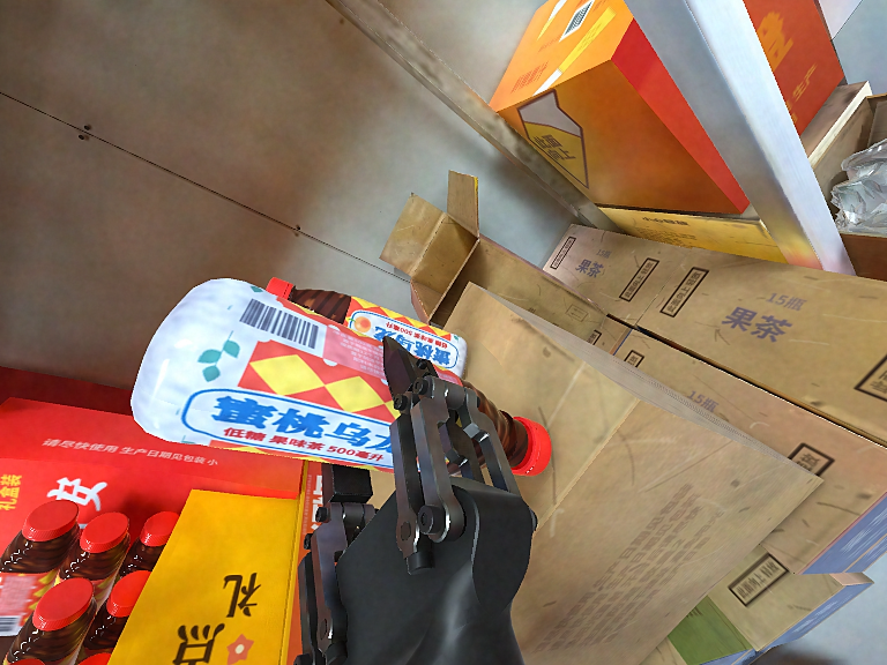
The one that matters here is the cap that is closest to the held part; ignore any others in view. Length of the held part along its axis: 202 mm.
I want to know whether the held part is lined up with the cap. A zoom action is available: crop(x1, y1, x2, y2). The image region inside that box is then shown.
crop(310, 290, 580, 560)
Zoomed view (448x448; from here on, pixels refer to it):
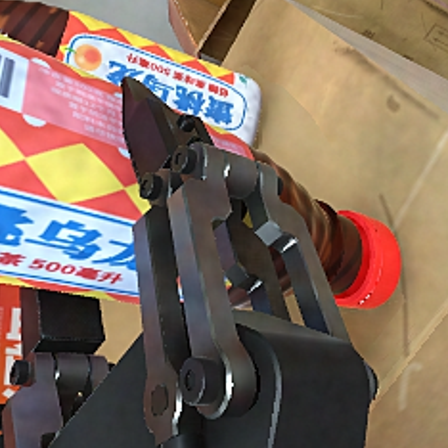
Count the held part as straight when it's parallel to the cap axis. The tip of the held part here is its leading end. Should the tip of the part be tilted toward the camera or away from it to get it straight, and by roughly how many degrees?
Toward the camera, 3°
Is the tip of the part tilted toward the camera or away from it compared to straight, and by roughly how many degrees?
Away from the camera, 3°
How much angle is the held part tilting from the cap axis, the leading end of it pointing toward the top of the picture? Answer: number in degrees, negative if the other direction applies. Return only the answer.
-2
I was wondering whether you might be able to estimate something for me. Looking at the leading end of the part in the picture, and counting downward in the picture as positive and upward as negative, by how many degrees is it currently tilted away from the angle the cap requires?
+2°
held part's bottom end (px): (331,253)
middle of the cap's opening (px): (340,256)
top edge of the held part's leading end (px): (339,214)
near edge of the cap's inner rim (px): (370,263)
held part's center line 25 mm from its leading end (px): (289,241)
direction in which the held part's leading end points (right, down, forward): [0.80, 0.37, 0.48]
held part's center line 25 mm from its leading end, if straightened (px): (287,242)
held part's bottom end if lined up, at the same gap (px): (331,253)
